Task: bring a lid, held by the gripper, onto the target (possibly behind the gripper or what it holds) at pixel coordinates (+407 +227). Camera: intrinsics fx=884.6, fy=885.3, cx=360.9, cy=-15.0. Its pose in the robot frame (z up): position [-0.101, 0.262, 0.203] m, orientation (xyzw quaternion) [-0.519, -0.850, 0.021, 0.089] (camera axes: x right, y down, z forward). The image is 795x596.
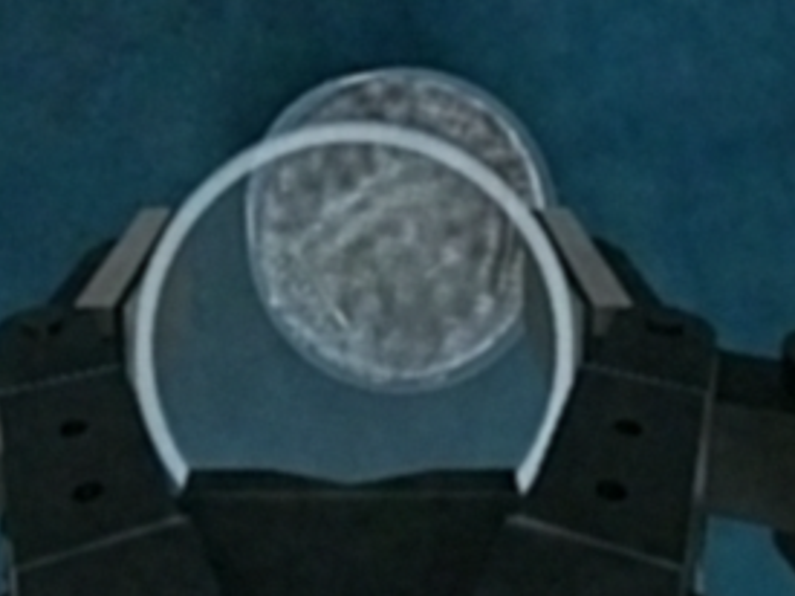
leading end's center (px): (354, 328)
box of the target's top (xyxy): [248, 68, 559, 393]
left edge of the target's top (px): (246, 230)
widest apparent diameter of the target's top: 328 px
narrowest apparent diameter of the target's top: 311 px
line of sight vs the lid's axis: 18°
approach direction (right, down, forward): [-0.13, 0.13, 0.98]
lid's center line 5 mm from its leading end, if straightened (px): (359, 338)
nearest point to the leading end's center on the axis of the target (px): (448, 259)
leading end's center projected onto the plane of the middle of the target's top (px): (332, 282)
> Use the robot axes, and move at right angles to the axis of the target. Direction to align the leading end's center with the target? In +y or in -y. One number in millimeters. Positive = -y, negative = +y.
-8
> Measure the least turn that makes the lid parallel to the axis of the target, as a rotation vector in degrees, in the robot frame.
[-5, -7, 0]
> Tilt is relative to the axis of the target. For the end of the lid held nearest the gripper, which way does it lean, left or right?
left
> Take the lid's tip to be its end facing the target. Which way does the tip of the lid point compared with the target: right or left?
Right
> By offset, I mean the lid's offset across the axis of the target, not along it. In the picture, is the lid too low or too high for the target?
It's too low in the picture.
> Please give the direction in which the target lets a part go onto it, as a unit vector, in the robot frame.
[0.00, 0.00, -1.00]
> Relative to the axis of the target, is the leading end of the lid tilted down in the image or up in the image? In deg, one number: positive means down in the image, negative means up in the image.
-4
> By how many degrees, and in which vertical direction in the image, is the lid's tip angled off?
4° up
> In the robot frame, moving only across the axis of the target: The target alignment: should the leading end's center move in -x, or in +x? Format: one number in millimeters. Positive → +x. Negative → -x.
-14
